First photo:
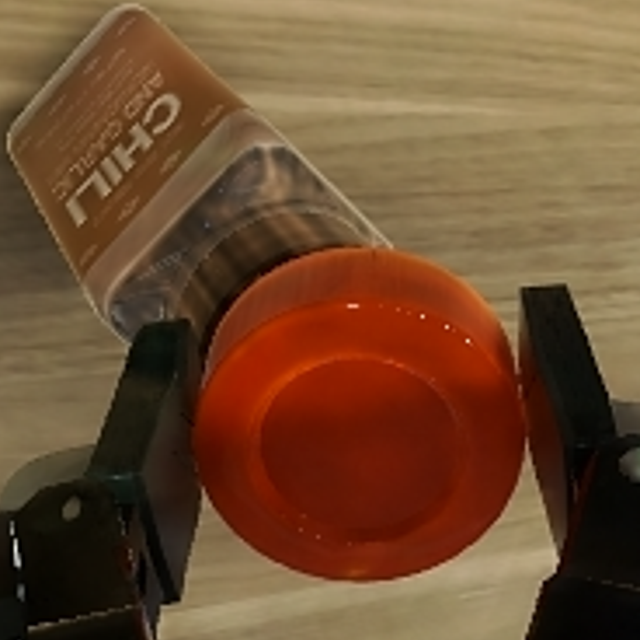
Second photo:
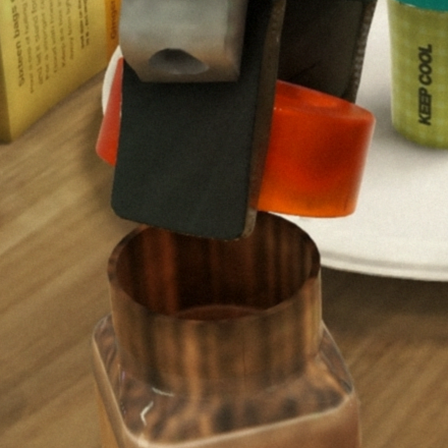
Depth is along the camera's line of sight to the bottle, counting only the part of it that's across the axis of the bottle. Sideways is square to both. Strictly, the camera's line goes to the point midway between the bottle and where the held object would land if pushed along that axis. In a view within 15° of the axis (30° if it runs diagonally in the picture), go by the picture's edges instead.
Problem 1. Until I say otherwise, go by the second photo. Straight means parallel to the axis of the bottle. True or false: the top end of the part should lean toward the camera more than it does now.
True
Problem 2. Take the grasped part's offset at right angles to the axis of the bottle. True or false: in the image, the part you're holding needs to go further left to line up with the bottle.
True
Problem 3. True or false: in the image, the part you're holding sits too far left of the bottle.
False
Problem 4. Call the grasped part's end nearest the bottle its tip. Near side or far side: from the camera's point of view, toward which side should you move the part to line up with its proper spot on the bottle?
Far side
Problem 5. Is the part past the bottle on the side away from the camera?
No
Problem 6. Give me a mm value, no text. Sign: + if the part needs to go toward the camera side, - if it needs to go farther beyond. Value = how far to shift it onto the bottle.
-2
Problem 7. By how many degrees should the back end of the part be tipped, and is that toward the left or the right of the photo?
17°, toward the left.
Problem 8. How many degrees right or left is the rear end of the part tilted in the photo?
17° right.
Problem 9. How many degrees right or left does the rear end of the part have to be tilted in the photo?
17° left.
